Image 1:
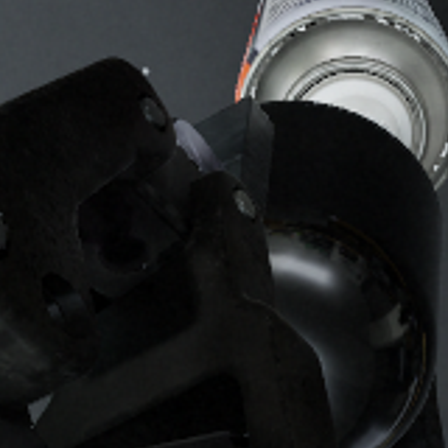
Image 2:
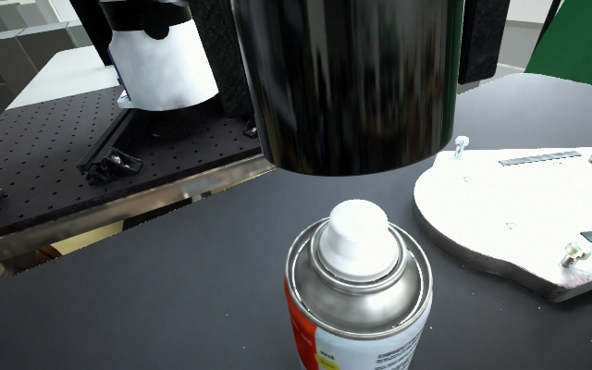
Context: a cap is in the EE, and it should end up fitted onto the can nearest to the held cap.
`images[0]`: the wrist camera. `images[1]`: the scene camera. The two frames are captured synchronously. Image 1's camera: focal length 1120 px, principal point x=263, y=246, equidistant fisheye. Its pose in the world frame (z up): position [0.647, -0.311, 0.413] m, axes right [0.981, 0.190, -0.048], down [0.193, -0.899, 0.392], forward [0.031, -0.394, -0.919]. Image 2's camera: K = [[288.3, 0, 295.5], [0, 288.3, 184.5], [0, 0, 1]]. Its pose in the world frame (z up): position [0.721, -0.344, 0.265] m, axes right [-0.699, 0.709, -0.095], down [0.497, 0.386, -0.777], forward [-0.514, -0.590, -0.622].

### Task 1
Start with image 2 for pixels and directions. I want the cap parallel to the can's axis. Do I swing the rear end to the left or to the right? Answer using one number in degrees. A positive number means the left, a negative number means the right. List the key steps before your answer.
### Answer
Leading end at x=350, y=133
30 mm back along its center line: x=342, y=16
If it were straight, that would be at x=353, y=16
The difference has a component of 11.9 px to the left
At about 4.32 px/mm, that's 11.9 / 4.32 = 2.8 mm
Its rear end leans asin(2.8 / 30) = 5° that way, so its leading end points to the right
Answer: -5
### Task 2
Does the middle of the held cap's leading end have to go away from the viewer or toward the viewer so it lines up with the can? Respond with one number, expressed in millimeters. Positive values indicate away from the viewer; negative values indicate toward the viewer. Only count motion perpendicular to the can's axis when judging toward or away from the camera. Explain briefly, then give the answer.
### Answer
Image 2: leading end at x=350, y=133, can at x=357, y=217
Image 1: leading end at x=299, y=231, can at x=355, y=154
Let g be the gap along the axis, d the offset away from image 2's camera, and s the offset to the right in image 2
s ≈ -3.1 mm
In image 2 it looks 24.2 mm out along the axis: 0.71 g + 0.71 d + 0.02 s = 24.2
In image 1 it looks -11.6 mm across the axis (right is positive): -0.96 d - 0.29 s = -11.6
Solving: g = 21.2 mm, d = 13.0 mm
Answer: -13.0
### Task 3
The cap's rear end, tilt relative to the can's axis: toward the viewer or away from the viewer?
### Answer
away
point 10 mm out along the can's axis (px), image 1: x=357, y=170
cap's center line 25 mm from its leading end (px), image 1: x=281, y=307
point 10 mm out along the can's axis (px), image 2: x=359, y=191
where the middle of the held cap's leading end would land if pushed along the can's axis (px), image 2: x=349, y=189
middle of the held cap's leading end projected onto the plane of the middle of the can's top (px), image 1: x=301, y=191
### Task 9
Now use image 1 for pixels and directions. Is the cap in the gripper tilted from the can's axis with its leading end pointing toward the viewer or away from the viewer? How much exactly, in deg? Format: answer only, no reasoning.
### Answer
toward, 8°
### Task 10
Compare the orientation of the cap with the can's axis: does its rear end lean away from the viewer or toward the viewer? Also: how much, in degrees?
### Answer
away, 8°
